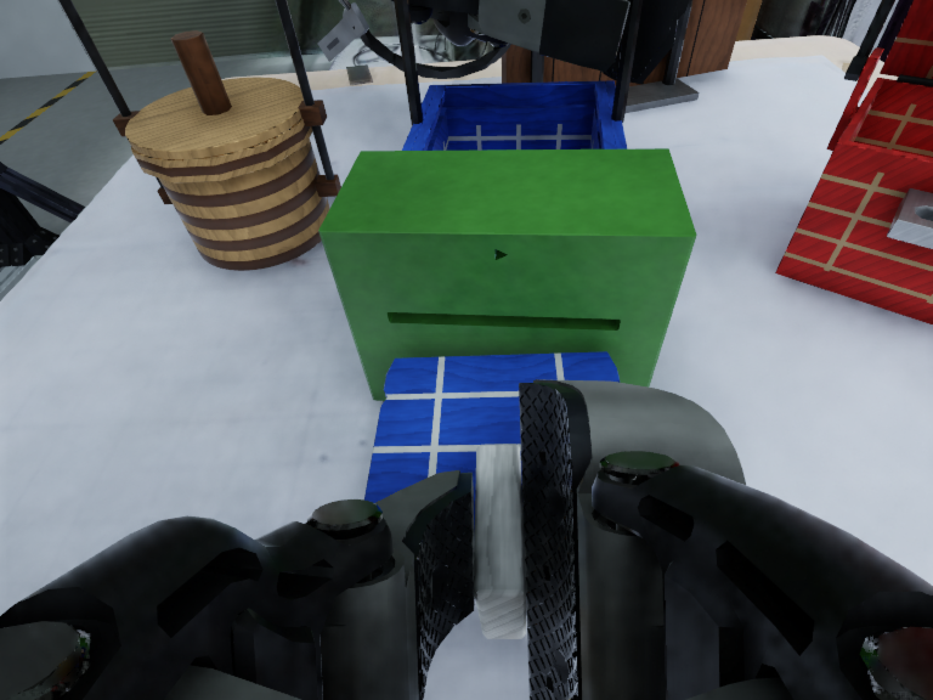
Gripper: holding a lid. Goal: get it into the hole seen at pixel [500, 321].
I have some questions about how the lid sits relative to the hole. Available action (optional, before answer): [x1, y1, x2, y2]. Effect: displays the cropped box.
[210, 220, 690, 700]
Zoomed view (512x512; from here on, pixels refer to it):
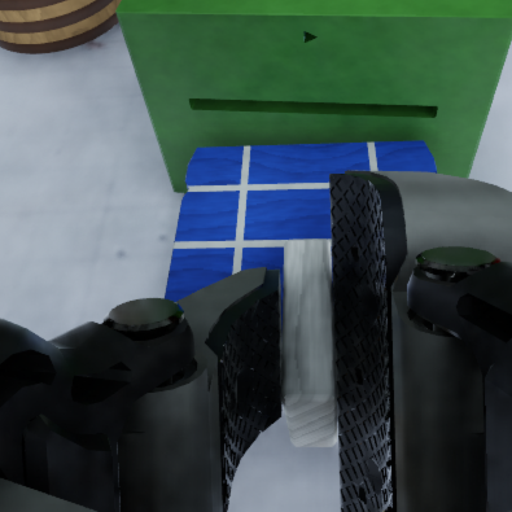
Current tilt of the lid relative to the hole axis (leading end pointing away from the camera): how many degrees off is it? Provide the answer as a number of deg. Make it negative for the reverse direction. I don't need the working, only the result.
0
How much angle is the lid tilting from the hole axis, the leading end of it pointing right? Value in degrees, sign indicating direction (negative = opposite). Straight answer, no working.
-5
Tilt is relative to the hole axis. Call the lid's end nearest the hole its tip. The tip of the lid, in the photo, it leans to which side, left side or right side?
left
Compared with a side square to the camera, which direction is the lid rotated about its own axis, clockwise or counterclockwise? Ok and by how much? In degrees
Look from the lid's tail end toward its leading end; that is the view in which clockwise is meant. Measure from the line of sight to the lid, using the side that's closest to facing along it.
Counterclockwise, 1°
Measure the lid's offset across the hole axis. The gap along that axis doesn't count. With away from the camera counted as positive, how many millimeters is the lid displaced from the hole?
11 mm
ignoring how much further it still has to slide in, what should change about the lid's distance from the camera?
make it closer
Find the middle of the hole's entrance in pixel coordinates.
x=310, y=107
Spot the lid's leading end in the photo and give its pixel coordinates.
x=308, y=147
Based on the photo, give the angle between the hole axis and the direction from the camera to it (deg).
44°
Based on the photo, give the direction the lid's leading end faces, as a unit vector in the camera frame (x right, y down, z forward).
[0.03, -0.73, 0.68]
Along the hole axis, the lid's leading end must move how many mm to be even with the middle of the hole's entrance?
5 mm
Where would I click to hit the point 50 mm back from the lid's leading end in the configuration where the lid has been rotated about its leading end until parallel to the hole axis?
x=293, y=306
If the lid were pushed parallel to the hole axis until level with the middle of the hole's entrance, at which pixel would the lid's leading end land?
x=309, y=135
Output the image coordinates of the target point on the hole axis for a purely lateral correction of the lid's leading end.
x=308, y=120
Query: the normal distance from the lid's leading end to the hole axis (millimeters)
11 mm
